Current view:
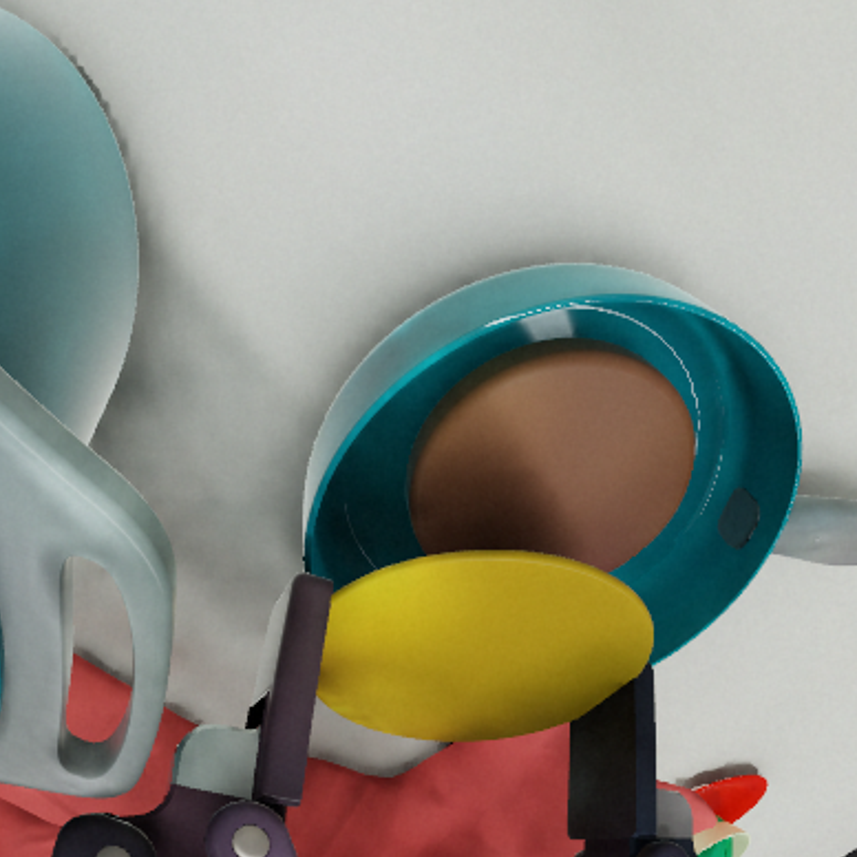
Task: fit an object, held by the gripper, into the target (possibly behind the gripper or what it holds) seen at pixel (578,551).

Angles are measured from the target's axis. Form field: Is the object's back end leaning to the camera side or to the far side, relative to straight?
The back end leans 4° to the far side.
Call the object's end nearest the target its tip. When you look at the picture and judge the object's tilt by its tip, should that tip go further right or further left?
The tip should go further left.
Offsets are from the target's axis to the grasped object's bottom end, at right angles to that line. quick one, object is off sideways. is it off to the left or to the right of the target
to the left
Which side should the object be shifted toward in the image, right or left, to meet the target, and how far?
Right, 27.0 mm
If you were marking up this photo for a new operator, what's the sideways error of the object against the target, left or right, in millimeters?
Left, 27.0 mm
